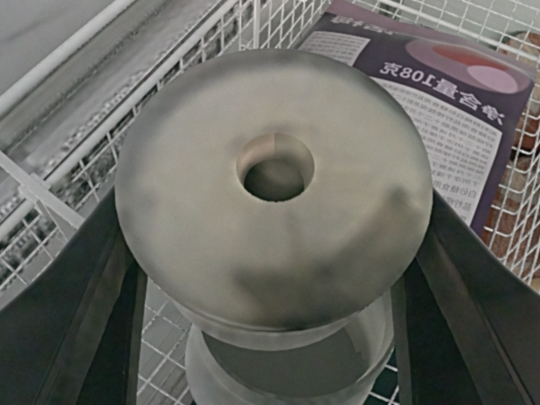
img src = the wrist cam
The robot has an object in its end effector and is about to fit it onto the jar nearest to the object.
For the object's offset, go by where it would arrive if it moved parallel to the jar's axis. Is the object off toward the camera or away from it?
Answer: away

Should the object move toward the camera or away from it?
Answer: toward

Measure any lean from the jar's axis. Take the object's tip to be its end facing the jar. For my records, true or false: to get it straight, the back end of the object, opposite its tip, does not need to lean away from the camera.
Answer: False

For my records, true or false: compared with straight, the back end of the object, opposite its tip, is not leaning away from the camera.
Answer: True

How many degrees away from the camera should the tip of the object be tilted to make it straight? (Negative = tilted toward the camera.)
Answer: -6°

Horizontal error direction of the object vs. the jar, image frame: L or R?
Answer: L

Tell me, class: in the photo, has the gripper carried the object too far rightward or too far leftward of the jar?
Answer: It has carried it too far leftward.

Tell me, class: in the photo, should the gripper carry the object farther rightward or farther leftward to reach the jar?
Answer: It should carry it farther rightward.
